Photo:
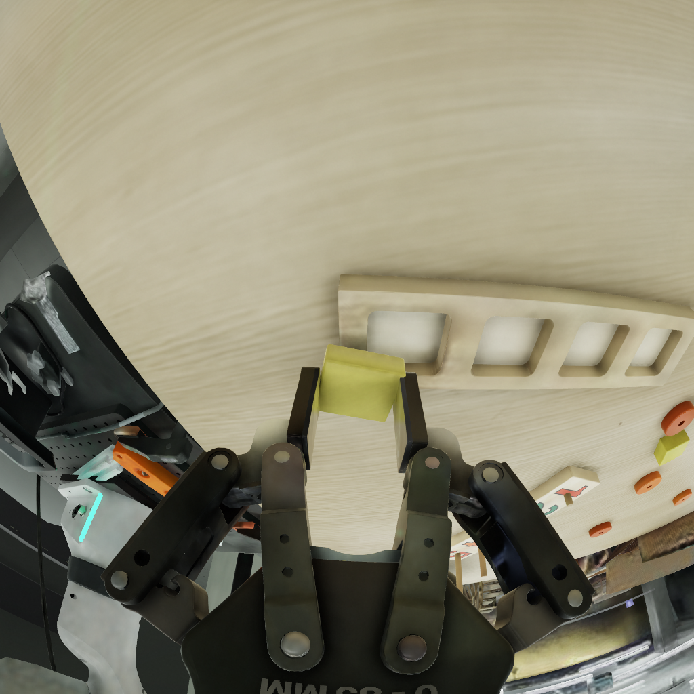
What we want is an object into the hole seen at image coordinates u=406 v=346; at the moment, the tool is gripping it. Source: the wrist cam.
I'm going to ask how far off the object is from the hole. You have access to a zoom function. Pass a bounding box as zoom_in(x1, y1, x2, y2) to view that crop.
zoom_in(250, 200, 560, 510)
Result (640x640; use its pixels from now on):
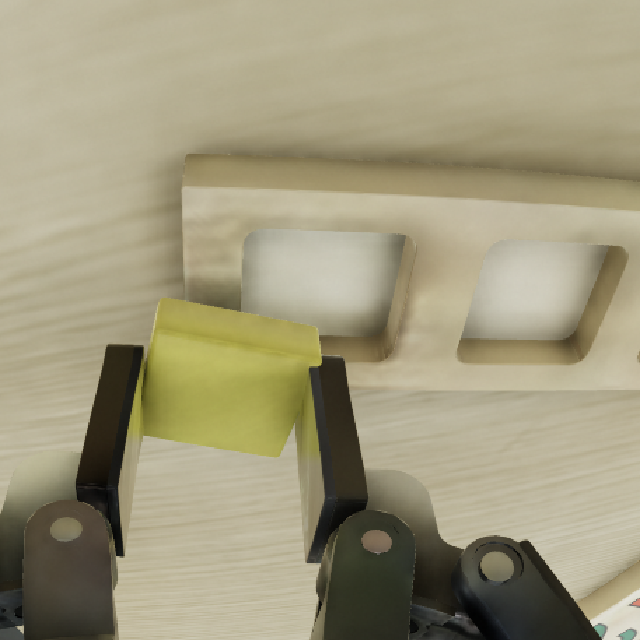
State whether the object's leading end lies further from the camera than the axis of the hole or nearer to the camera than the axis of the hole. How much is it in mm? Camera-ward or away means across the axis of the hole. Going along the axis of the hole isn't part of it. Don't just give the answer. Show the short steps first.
Leading end at x=223, y=363, hole at x=323, y=302
Gap along the axis ≈ 11.7 mm
Pushed straight in, it lands at x=224, y=325
Its miss has a component of 18.4 px further from the camera
Scale that way ≈ 3.54 px/mm
Offset = 18.4 / 3.54 = 5.2 mm
Answer: Further, 5.2 mm
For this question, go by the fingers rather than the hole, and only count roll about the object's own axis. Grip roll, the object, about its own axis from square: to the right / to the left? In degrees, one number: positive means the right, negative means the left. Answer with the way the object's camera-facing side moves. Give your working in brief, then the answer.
Across its leading end, its midline runs from x=147, y=349 to x=297, y=376
Square in the fingers, that would run from x=146, y=359 to x=300, y=367
So it's rolled about 10° to the right
Answer: +10
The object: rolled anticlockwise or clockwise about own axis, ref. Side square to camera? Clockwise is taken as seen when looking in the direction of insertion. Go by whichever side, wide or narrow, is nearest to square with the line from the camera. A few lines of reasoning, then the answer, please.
Across its leading end, its midline runs from x=147, y=349 to x=297, y=376
Square to the camera, that would run from x=147, y=360 to x=300, y=365
So it's rolled about 12° clockwise
Answer: Clockwise
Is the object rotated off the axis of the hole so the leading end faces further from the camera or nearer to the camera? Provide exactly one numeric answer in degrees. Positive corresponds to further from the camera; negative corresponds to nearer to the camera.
+1
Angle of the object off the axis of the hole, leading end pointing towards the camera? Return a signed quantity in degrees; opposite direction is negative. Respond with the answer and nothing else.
-1
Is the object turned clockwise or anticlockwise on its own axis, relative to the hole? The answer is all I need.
Clockwise
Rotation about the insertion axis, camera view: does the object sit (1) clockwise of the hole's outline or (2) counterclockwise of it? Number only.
1
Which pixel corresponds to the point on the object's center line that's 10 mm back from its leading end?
x=222, y=398
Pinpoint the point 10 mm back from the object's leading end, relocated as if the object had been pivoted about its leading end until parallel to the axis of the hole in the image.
x=222, y=399
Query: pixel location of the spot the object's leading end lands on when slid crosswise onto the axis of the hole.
x=329, y=339
